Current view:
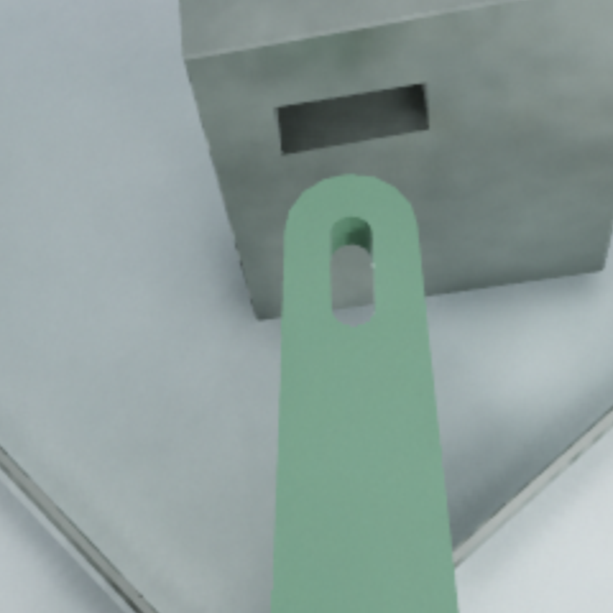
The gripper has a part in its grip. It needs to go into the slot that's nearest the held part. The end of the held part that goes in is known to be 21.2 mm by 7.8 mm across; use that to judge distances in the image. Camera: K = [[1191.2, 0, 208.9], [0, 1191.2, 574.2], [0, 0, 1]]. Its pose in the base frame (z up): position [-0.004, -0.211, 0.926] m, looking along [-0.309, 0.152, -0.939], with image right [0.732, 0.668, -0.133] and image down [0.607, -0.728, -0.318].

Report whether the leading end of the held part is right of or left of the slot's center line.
left

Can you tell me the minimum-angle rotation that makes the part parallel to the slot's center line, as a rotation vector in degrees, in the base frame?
[0, 0, 4]
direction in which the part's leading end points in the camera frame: [0.01, -0.94, 0.33]
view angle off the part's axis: 53.0 degrees

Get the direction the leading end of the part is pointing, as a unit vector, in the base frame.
[-0.67, 0.74, -0.01]
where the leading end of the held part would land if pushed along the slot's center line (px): [340, 114]

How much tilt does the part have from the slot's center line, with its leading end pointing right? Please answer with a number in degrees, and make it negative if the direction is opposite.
3.7

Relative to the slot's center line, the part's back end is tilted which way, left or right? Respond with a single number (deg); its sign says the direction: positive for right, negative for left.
-3.7

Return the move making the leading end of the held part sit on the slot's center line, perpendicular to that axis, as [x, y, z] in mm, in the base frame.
[1.4, 1.4, -1.6]

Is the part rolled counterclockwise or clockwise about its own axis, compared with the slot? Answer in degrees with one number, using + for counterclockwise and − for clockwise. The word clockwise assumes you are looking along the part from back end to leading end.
-4.5

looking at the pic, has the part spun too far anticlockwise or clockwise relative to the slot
clockwise

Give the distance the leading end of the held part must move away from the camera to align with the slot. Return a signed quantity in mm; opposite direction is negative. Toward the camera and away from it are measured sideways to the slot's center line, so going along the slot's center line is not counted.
2

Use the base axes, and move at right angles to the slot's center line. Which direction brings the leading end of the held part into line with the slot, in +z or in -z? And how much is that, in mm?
-z, 2 mm
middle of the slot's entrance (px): [352, 119]
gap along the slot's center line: 15 mm

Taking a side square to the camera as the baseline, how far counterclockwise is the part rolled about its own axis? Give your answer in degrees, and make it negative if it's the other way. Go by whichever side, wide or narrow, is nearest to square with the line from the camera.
-1.6
